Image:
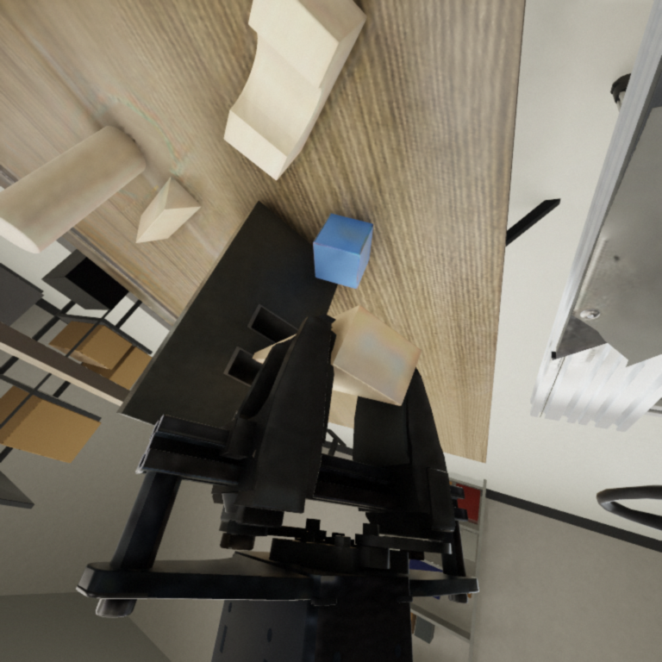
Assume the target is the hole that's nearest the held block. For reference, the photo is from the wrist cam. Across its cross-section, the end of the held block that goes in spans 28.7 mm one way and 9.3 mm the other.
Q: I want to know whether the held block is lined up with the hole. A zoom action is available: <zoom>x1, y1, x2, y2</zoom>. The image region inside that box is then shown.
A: <zoom>180, 200, 430, 450</zoom>
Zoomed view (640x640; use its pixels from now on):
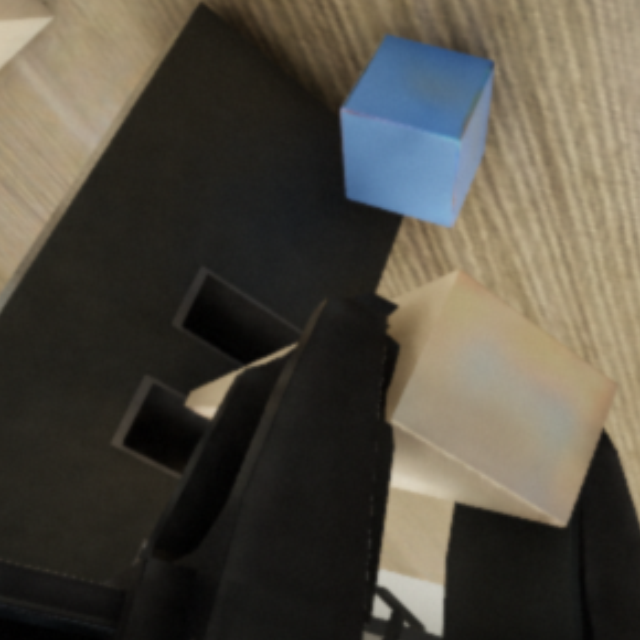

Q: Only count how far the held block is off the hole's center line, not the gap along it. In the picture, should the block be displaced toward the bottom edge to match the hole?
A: Yes

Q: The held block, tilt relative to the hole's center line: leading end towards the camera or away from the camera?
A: away

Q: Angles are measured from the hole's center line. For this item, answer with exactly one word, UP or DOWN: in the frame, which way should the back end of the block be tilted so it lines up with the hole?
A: UP

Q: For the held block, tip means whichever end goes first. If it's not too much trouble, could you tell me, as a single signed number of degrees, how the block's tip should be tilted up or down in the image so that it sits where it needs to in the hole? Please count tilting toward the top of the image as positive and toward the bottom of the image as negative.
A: -3°

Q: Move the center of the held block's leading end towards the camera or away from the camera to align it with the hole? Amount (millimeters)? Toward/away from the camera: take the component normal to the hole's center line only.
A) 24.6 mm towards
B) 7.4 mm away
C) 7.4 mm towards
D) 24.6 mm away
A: C
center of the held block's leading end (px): x=243, y=428
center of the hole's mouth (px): x=205, y=448
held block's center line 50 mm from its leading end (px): x=351, y=420
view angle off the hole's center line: 25°
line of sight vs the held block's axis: 21°
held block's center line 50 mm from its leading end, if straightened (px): x=381, y=396
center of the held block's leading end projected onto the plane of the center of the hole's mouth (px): x=233, y=430
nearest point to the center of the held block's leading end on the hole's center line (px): x=215, y=446
